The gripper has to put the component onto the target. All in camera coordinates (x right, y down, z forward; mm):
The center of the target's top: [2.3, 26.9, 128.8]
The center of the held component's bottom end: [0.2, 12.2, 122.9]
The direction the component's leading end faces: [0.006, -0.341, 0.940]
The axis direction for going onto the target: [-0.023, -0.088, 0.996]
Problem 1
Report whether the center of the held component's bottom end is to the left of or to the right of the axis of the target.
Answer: left
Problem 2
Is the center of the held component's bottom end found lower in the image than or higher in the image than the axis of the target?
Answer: higher
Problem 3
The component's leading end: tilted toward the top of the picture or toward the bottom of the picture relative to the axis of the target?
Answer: up
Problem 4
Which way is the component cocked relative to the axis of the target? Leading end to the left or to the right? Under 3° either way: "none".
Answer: none
